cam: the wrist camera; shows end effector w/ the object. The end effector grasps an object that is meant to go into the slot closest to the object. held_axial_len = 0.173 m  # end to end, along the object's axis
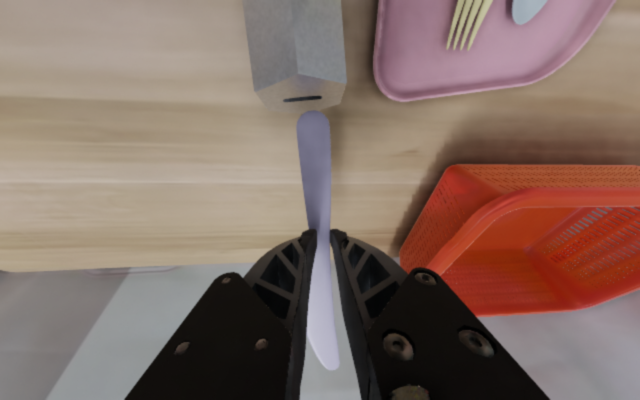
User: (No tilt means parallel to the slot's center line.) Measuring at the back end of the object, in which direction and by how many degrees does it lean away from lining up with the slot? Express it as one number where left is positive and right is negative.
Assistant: +3°

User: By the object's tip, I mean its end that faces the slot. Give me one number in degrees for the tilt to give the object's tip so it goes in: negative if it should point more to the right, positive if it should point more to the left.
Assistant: +3°

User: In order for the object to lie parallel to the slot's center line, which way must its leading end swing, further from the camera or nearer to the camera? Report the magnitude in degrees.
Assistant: further, 1 deg

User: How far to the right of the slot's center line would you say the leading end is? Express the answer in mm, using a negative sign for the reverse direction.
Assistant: +5.1

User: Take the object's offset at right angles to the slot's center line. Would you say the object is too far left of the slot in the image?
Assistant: No

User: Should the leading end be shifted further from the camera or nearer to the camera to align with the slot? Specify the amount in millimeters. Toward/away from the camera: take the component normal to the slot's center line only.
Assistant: nearer, 1.8 mm

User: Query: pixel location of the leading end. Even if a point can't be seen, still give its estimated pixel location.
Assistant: [312, 110]

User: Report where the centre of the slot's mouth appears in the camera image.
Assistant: [302, 98]

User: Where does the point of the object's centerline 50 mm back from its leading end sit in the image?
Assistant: [316, 196]

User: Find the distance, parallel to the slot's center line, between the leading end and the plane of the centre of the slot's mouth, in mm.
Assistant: 6.2 mm

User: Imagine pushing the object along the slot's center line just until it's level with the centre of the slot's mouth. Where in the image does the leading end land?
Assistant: [311, 99]

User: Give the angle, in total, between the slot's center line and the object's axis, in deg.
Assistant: 4 deg
